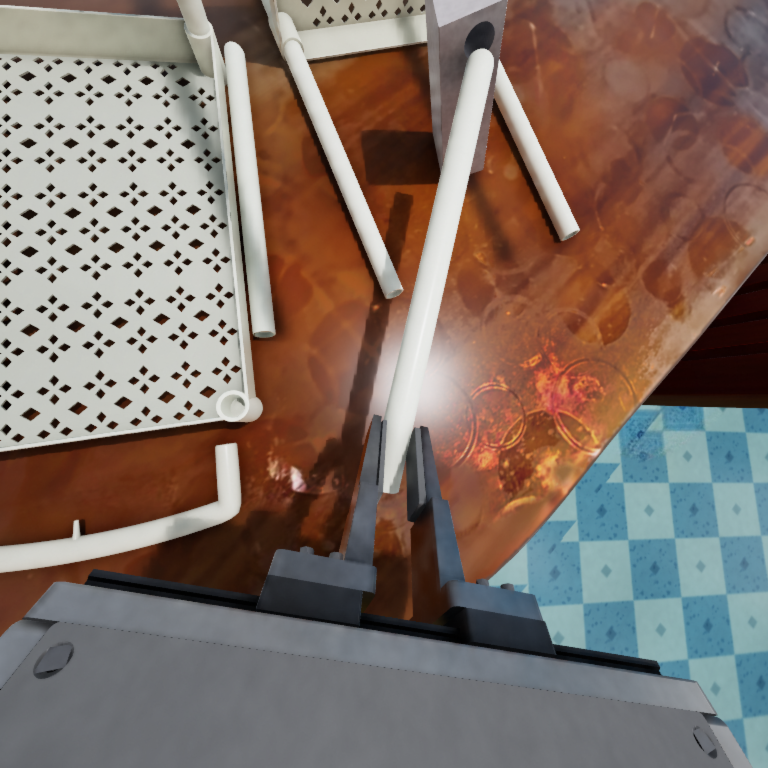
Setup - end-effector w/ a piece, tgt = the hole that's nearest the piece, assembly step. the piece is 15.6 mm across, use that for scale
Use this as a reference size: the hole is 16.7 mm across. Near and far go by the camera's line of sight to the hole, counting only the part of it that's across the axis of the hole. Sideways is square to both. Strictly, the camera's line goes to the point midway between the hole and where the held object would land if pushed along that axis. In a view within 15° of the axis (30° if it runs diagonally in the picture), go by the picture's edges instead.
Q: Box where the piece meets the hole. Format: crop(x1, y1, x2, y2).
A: crop(460, 0, 630, 170)
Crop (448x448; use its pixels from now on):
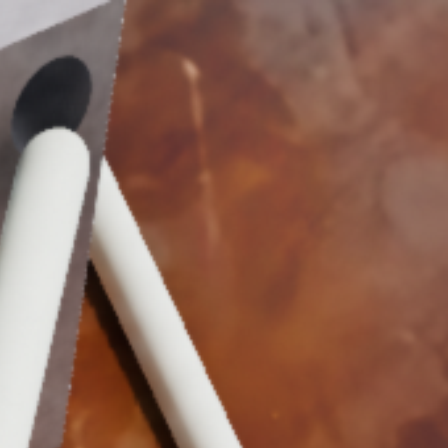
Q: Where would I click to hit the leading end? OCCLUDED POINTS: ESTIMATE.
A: [52, 172]
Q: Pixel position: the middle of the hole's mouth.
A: [50, 109]
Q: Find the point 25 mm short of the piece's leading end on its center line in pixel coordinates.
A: [29, 272]
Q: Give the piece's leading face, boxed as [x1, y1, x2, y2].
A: [16, 127, 89, 213]
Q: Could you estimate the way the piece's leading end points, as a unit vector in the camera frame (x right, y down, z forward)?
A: [0.23, -0.97, 0.09]
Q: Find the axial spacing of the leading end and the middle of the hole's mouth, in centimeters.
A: 0.9
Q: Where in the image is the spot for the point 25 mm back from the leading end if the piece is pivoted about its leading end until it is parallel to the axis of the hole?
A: [75, 270]
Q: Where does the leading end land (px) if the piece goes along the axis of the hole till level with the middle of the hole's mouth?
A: [44, 136]
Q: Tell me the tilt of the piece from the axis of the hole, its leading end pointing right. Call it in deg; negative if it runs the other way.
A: 20
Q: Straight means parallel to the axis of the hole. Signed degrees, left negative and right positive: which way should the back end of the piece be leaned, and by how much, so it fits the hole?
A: +20°
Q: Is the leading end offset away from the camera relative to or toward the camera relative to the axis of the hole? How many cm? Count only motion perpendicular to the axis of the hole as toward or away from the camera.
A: 0.4 cm away
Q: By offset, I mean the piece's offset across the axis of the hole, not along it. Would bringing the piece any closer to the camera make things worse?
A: No
